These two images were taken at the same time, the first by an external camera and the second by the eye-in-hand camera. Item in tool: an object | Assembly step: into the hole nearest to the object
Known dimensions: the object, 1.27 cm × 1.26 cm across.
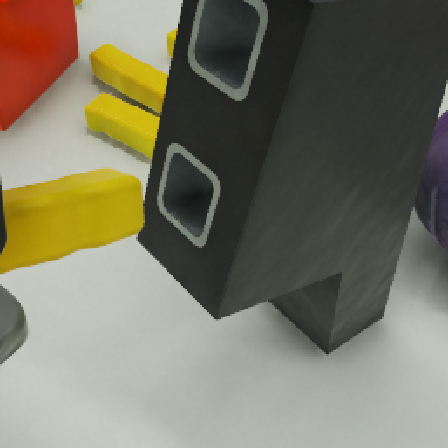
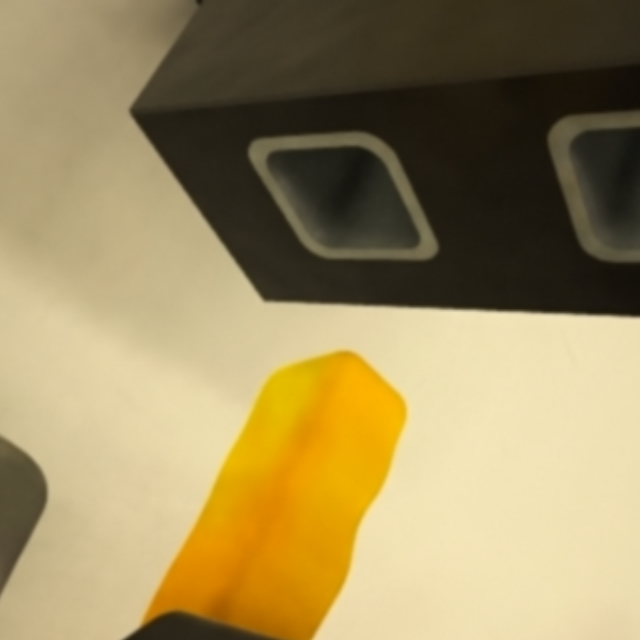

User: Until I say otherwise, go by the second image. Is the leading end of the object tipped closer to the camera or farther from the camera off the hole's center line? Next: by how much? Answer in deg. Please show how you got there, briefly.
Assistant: Leading end at (350,377)
20 mm back along its center line: (271,543)
If it were straight, that would be at (272,544)
The difference has a component of 0.1 px closer to the camera
At about 3.05 px/mm, that's 0.1 / 3.05 = 0.0 mm
Its back end leans asin(0.0 / 20) = 0° that way
Final answer: 0°

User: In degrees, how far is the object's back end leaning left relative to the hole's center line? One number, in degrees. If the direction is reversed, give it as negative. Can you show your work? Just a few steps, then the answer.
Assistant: Leading end at (350,377)
20 mm back along its center line: (271,543)
If it were straight, that would be at (272,544)
The difference has a component of 1.5 px left
At about 10.38 px/mm, that's 1.5 / 10.38 = 0.1 mm
Its back end leans asin(0.1 / 20) = 0° that way
Final answer: 0

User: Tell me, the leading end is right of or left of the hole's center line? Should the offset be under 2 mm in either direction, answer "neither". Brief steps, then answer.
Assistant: Leading end at (350,377), hole at (343,201)
Gap along the axis ≈ 20.1 mm
Pushed straight in, it lands at (416,234)
Its miss has a component of 80.6 px right
Scale that way ≈ 8.85 px/mm
Offset = 80.6 / 8.85 = 9.1 mm
Final answer: right

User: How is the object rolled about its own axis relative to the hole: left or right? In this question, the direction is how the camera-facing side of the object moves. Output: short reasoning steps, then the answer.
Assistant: Across its leading end, its midline runs from (316,346) to (383,405)
Matched to the hole, that would run from (329,345) to (369,406)
So it's rolled about 21° left
Final answer: left
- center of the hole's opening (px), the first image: (186,195)
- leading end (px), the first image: (132,198)
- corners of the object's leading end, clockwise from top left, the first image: (115,166), (146,175), (148,231), (119,219)
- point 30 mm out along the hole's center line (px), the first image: (72,225)
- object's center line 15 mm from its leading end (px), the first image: (67,214)
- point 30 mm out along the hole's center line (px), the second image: (230,419)
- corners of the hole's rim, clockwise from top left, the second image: (257,151), (375,143), (427,249), (316,248)
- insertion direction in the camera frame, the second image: [0.37, -0.84, 0.40]
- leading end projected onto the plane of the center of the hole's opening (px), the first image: (208,179)
